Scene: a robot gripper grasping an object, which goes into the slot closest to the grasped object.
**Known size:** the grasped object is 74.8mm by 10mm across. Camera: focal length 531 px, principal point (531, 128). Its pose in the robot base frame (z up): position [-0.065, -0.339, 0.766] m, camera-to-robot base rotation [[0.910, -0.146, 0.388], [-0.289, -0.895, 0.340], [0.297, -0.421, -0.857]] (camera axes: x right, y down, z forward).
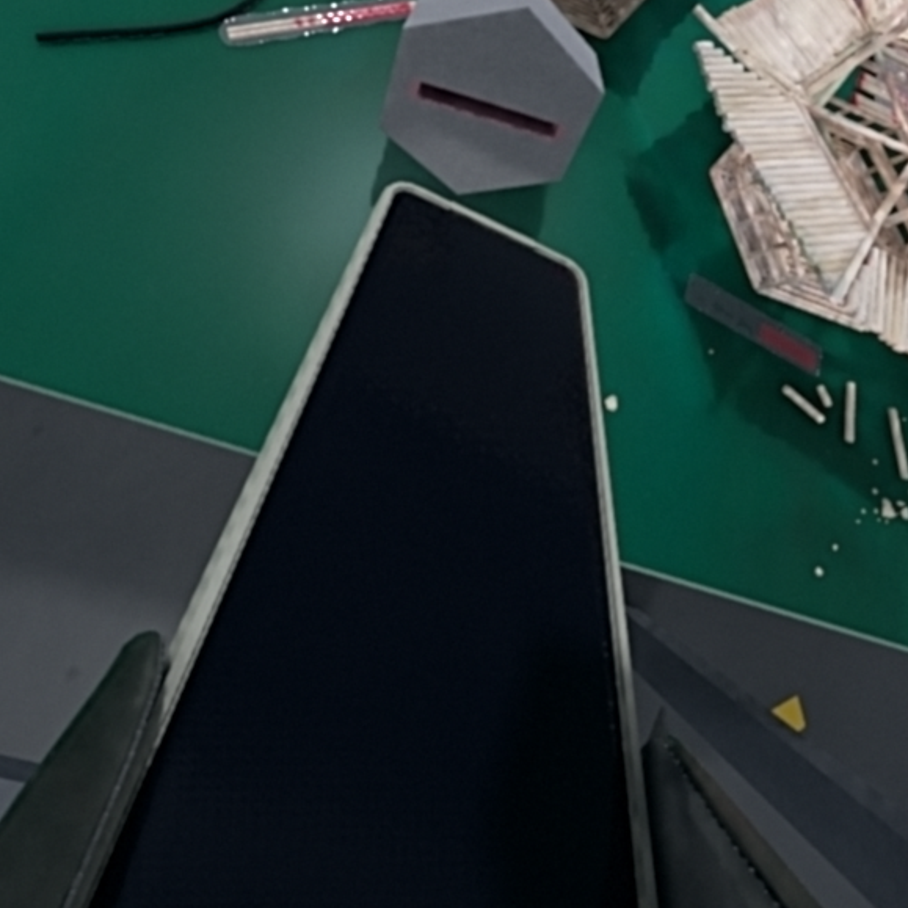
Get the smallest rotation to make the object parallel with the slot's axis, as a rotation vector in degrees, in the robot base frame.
[5, -1, 2]
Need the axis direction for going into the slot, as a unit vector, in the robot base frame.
[0.41, 0.77, -0.48]
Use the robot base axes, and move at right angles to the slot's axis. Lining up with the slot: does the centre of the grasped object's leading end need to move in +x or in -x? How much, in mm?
-x, 5.3 mm
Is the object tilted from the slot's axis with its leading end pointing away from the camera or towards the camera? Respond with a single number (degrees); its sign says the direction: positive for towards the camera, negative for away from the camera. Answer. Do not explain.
-6
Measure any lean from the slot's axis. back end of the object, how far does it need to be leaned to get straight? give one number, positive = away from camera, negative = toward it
+6°
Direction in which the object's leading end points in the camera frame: [0.01, -0.46, 0.89]
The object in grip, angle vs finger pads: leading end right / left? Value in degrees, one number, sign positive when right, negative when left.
0
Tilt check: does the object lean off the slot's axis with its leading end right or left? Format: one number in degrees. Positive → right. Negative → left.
1
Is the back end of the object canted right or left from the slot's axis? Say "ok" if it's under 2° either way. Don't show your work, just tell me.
ok
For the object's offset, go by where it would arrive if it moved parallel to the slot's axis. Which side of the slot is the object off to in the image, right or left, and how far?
Right, 5.2 mm
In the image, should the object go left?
Yes
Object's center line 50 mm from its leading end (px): (471, 352)
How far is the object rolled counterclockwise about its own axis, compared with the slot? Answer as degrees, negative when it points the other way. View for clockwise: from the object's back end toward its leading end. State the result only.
-11
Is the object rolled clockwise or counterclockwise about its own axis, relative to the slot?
Clockwise
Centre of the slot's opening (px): (488, 111)
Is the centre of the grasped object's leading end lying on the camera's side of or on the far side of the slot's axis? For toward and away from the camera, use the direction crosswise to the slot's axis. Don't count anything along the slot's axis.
Camera's side
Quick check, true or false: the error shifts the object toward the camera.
True
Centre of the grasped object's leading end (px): (487, 230)
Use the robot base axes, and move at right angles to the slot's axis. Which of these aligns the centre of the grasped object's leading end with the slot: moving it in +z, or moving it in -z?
-z
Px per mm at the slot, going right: 1.9
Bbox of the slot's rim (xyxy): [415, 80, 560, 140]
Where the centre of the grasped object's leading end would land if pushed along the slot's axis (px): (502, 85)
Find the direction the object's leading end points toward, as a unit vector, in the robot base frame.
[0.42, 0.71, -0.57]
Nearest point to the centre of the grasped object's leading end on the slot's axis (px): (469, 262)
